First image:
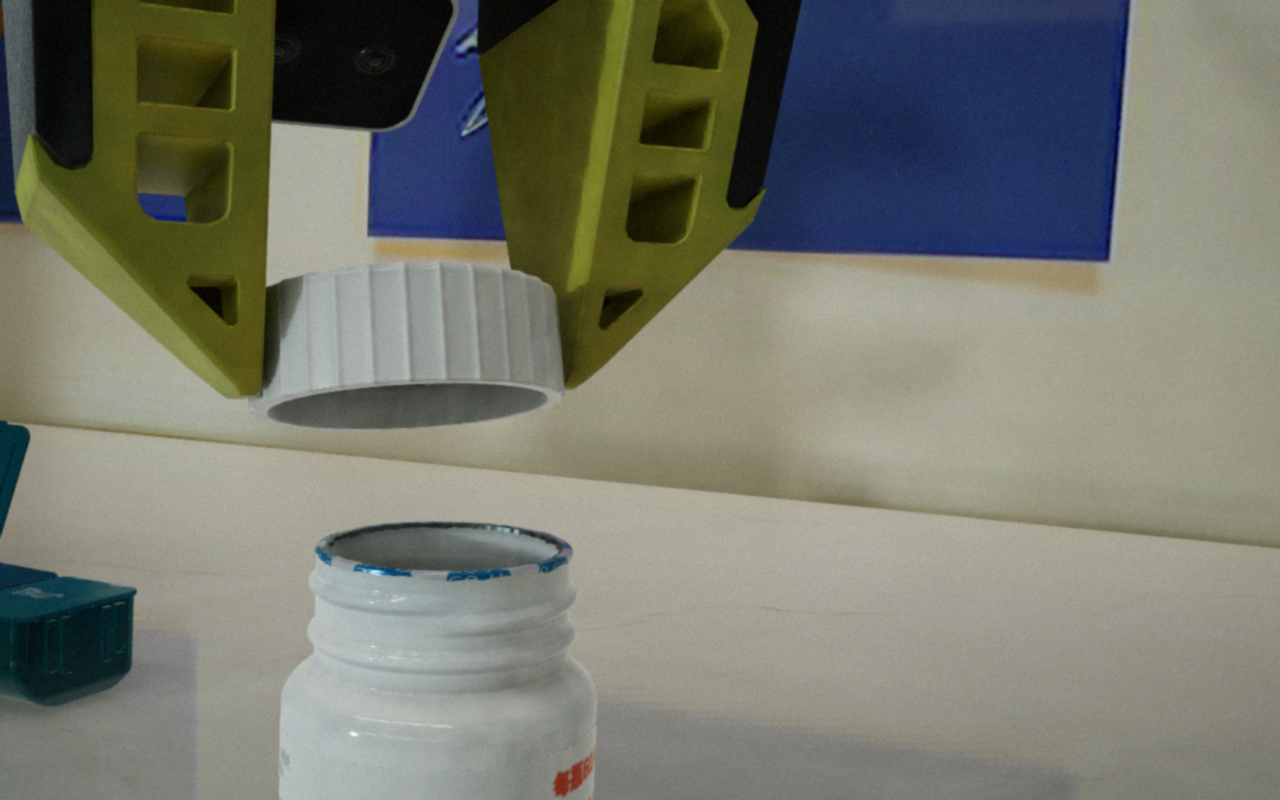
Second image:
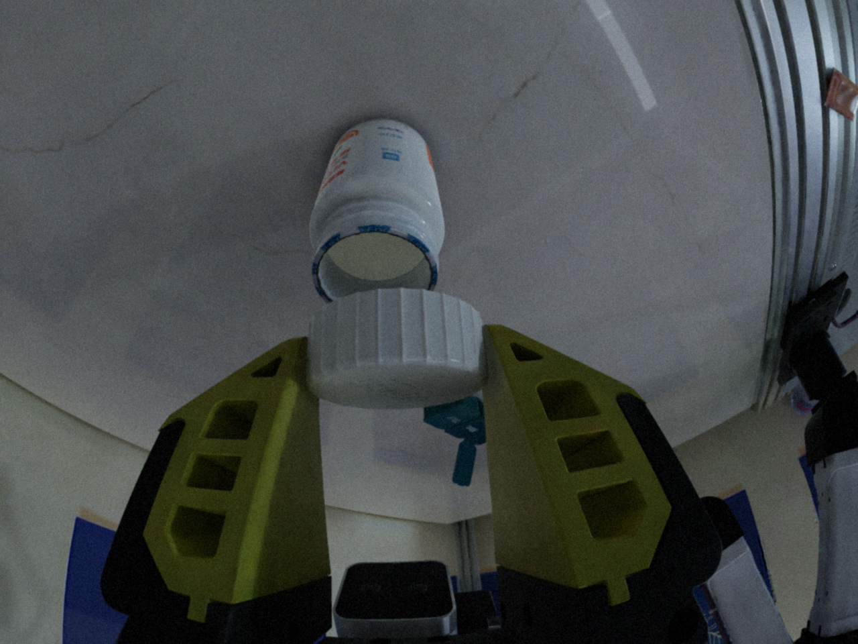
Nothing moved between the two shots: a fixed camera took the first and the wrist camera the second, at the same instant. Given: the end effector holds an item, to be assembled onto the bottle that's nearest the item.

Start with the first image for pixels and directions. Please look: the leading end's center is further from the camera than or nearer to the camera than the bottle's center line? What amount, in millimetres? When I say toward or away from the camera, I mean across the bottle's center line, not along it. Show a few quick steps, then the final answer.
The first image: leading end at (410, 408), bottle at (446, 544)
The second image: leading end at (395, 330), bottle at (374, 279)
Let g be the gap along the axis, d the offset away from the first image's camera, and s the offset to the right in the first image
s ≈ -5.3 mm
In the first image it looks 18.3 mm out along the axis: 0.98 g + 0.2 d = 18.3
In the second image it looks 12.2 mm out along the axis: 0.68 g + 0.72 d - 0.15 s = 12.2
Solving: g = 19.1 mm, d = -2.2 mm
Final answer: 2.2 mm nearer

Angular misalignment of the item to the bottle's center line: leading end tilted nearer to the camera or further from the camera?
Nearer

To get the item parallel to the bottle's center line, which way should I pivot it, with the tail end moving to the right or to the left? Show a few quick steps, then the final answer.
Leading end at (410, 408)
10 mm back along its center line: (406, 336)
If it were straight, that would be at (411, 334)
The difference has a component of 5.9 px to the left
At about 7.47 px/mm, that's 5.9 / 7.47 = 0.8 mm
Its tail end leans asin(0.8 / 10) = 5° that way, so its leading end points to the right
Final answer: Right

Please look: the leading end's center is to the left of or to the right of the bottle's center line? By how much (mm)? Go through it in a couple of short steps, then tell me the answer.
Leading end at (410, 408), bottle at (446, 544)
Gap along the axis ≈ 19.1 mm
Pushed straight on, it lands at (407, 546)
Its miss has a component of 39.0 px to the left
Scale that way ≈ 7.33 px/mm
Offset = 39.0 / 7.33 = 5.3 mm
Final answer: 5.3 mm left
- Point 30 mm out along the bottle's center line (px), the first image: (451, 328)
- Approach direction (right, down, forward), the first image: [-0.04, 0.99, 0.09]
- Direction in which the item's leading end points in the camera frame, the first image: [0.08, 0.99, -0.15]
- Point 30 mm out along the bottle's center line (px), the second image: (371, 370)
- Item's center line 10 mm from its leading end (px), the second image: (396, 370)
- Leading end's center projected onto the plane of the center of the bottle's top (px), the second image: (394, 277)
